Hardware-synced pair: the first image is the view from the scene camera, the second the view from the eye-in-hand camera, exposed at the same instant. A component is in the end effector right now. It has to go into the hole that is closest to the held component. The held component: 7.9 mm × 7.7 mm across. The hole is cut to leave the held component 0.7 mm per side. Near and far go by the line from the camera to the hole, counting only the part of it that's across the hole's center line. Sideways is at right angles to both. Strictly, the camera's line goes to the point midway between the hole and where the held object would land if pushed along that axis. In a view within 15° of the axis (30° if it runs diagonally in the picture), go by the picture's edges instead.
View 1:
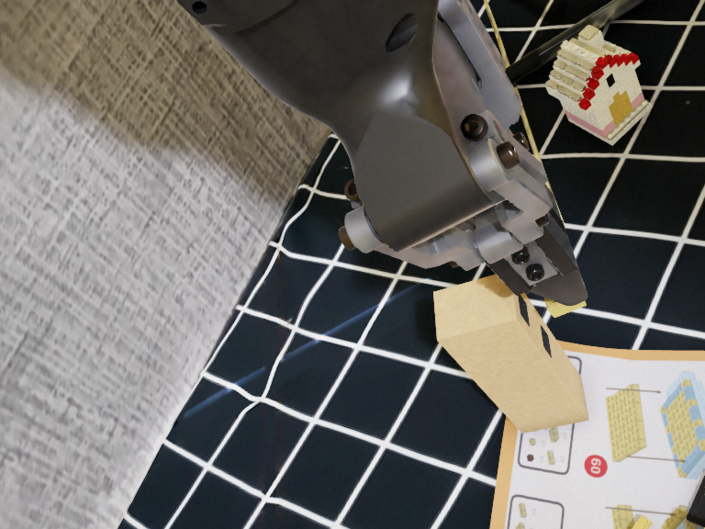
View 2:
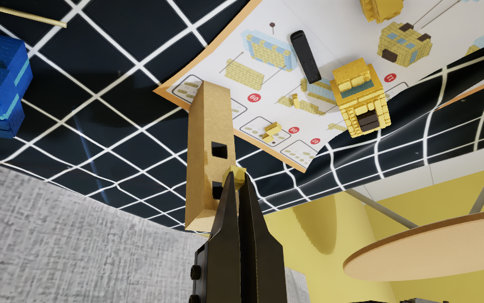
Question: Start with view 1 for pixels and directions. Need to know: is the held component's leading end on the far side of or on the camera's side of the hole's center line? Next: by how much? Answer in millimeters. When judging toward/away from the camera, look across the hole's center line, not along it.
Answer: Camera's side, 0.4 mm
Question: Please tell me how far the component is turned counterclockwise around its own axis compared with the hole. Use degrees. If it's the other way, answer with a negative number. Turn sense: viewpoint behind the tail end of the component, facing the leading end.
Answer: -2
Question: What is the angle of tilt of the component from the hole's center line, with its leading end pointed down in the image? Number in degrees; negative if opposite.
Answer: 7
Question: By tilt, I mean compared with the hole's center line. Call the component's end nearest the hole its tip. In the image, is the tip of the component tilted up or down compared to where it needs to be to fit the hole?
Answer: down
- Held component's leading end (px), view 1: (547,303)
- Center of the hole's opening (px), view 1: (523,308)
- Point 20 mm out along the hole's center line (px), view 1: (580,293)
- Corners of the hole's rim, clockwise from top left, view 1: (517,291), (526,303), (529,326), (520,314)
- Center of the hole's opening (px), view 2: (221,191)
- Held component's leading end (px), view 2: (229,183)
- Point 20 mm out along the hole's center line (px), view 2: (239,172)
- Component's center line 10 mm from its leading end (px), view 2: (237,175)
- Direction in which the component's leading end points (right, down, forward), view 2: [-0.40, 0.47, 0.79]
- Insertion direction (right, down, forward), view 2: [-0.47, 0.54, 0.70]
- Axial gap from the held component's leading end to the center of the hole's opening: 8.5 mm
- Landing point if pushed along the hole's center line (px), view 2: (222,191)
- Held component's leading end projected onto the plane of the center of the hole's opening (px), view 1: (523,310)
